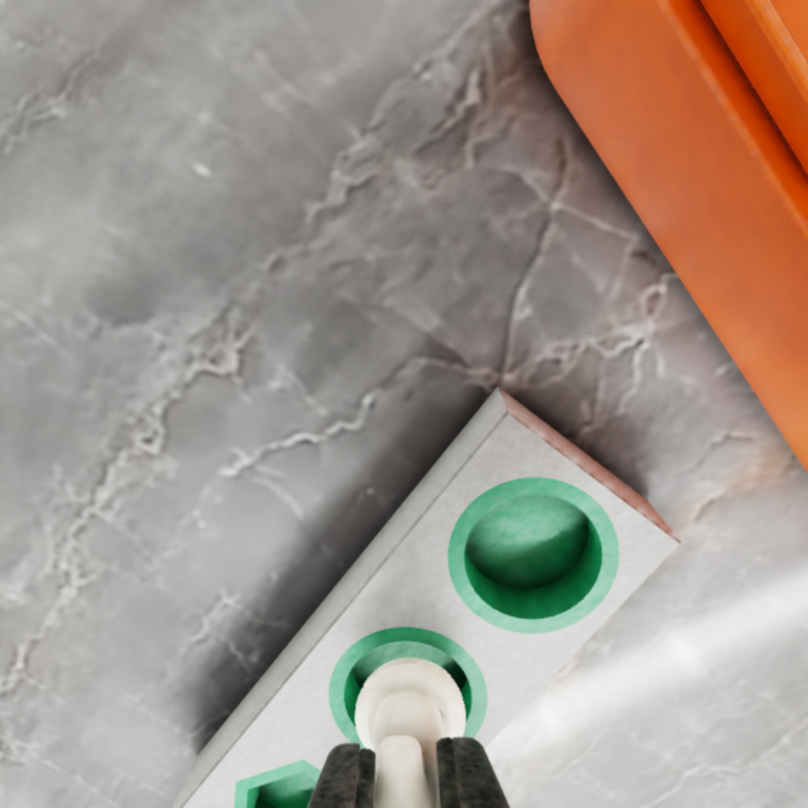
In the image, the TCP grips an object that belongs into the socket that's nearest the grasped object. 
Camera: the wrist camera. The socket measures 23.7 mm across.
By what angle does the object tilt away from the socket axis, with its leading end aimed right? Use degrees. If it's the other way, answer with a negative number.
-0.2
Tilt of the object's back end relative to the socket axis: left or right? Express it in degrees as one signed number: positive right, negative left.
0.2
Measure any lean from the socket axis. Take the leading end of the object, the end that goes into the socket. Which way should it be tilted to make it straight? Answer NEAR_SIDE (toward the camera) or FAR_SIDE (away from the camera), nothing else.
NEAR_SIDE
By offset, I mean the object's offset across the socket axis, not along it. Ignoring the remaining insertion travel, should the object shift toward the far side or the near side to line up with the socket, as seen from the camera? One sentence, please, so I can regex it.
It should shift toward the far side.
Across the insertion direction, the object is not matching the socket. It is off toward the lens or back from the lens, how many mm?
Toward the lens, 5.0 mm.
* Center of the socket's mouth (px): x=407, y=698
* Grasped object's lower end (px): x=411, y=701
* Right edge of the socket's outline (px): x=471, y=703
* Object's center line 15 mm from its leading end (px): x=407, y=762
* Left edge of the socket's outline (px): x=343, y=692
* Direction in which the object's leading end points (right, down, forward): [0.04, -0.16, 0.99]
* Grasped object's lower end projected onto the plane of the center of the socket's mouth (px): x=412, y=674
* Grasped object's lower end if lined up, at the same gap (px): x=405, y=726
